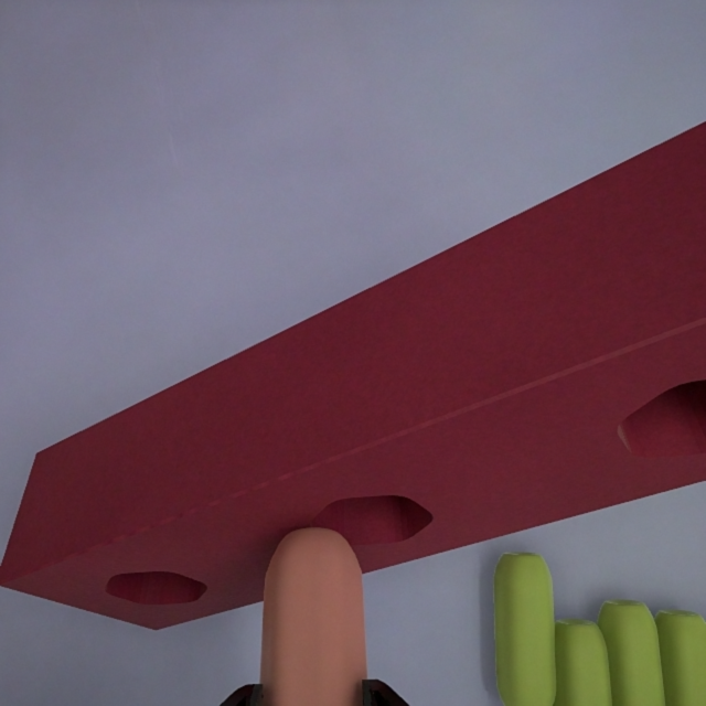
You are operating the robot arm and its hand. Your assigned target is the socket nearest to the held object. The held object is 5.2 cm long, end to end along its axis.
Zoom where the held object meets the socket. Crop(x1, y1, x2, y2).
crop(90, 336, 460, 706)
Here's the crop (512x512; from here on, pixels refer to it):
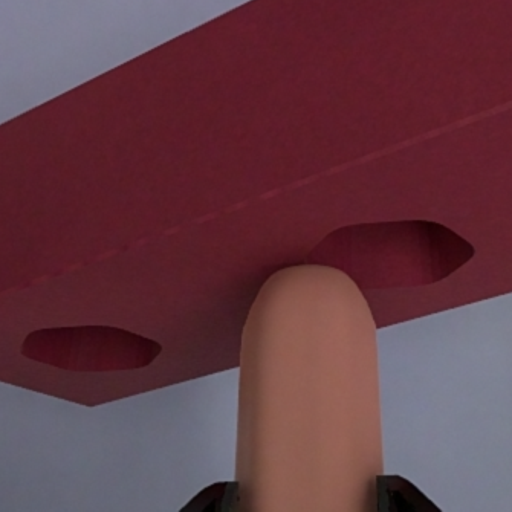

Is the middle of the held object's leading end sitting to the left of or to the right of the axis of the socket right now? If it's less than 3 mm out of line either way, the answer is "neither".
left

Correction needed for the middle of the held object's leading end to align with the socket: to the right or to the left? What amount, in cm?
1.28 cm right

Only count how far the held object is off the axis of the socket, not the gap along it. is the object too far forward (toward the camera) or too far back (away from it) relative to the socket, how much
too far back, 5.4 mm

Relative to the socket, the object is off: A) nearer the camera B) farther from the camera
B

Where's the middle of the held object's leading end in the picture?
(309, 280)

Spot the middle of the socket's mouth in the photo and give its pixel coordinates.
(389, 257)

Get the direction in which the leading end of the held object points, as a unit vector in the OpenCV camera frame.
[-0.04, -0.76, 0.64]

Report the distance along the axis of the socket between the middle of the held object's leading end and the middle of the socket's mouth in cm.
0.12 cm

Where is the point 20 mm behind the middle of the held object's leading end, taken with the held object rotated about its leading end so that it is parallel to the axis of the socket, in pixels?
(308, 412)

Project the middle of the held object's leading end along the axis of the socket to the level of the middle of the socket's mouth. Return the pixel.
(309, 273)
